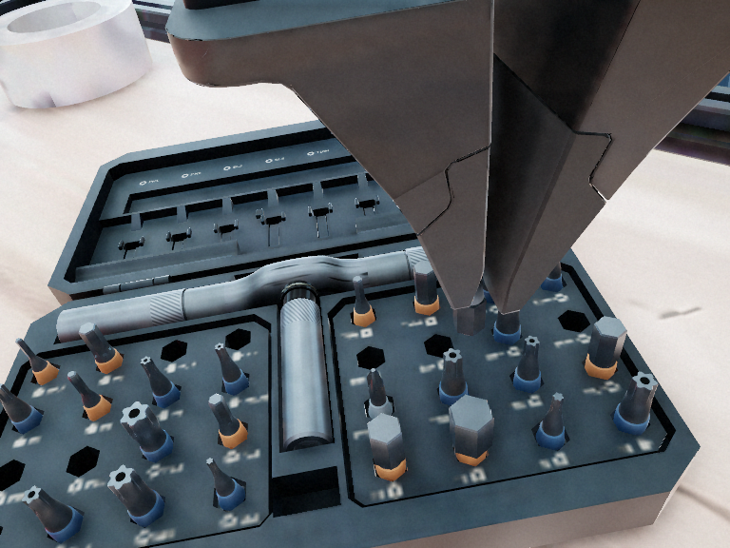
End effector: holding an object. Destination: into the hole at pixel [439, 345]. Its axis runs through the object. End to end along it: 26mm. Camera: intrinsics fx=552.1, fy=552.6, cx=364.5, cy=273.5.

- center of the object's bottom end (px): (468, 326)
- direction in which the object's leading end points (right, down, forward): [0.10, 0.74, 0.67]
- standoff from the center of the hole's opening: 16.0 mm
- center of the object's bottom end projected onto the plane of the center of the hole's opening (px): (468, 369)
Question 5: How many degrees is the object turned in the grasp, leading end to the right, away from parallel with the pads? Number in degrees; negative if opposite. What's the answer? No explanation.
-1
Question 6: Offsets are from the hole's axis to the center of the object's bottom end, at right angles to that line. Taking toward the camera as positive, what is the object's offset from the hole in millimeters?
7.5 mm
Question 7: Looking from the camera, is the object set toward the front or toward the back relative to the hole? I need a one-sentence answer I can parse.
It is set toward the front.
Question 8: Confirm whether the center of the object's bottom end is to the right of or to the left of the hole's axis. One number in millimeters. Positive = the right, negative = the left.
7.2
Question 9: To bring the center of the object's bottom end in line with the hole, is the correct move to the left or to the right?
left
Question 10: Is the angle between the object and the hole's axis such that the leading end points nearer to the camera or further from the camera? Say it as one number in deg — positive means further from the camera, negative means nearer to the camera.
0
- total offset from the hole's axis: 10.4 mm
